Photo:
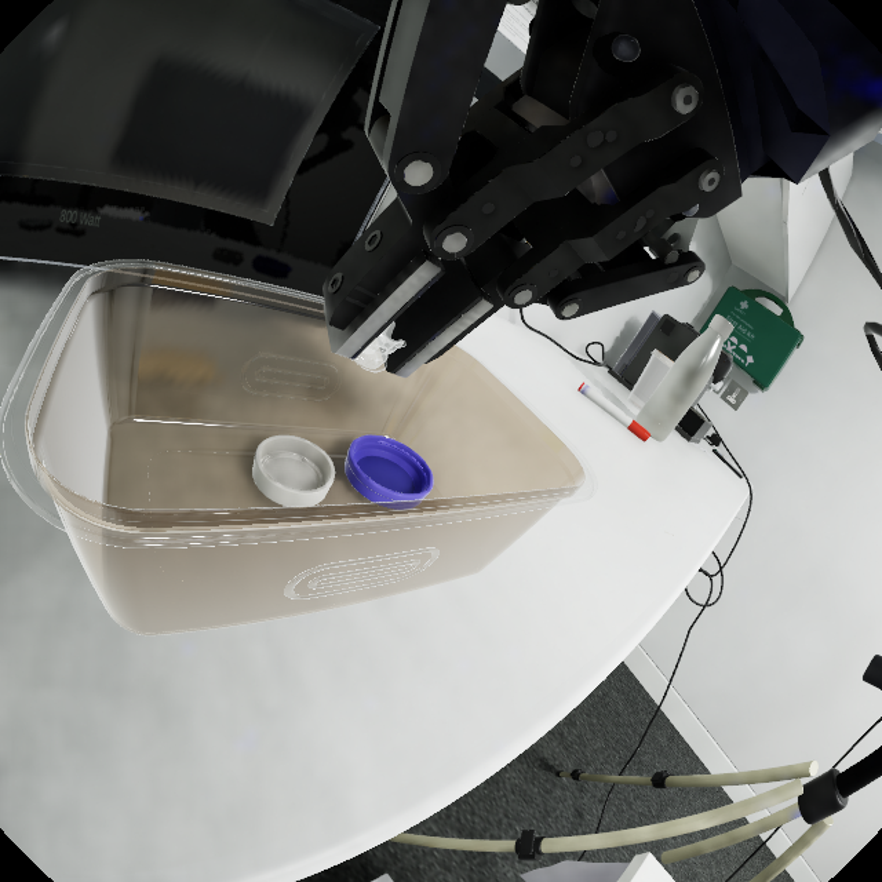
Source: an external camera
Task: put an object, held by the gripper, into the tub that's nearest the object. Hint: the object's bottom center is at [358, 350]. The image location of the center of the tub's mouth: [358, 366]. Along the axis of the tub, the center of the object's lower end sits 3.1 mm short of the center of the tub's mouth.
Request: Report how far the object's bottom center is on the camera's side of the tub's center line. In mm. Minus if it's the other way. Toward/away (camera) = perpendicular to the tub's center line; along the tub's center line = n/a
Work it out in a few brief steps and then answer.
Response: Bottom at [358, 350], tub at [358, 366]
Gap along the axis ≈ 3.1 mm
Pushed straight in, it lands at [354, 358]
Its miss has a component of 5.2 px farther from the camera
Scale that way ≈ 1.28 px/mm
Offset = 5.2 / 1.28 = 4.1 mm
Answer: -4.1
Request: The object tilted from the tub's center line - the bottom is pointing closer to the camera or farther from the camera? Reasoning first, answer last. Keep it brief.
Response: If it were straight, the object would be seen about 70° from end-on
It's seen about 66° from end-on
Its tail end leans 70 - 66 = 4° closer to the camera, so its bottom points farther from the camera
Answer: Farther
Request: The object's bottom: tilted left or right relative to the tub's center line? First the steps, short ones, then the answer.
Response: Bottom at [358, 350]
10 mm back along its center line: [380, 326]
If it were straight, that would be at [372, 320]
The difference has a component of 9.8 px right
At about 3.45 px/mm, that's 9.8 / 3.45 = 2.8 mm
Its tail end leans asin(2.8 / 10) = 16° that way, so its bottom points left
Answer: Left
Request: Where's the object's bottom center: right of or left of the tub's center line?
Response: Left
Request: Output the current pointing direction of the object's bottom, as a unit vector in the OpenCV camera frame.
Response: [-0.70, 0.58, 0.41]
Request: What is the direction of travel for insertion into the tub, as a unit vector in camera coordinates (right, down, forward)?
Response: [-0.47, 0.76, 0.44]
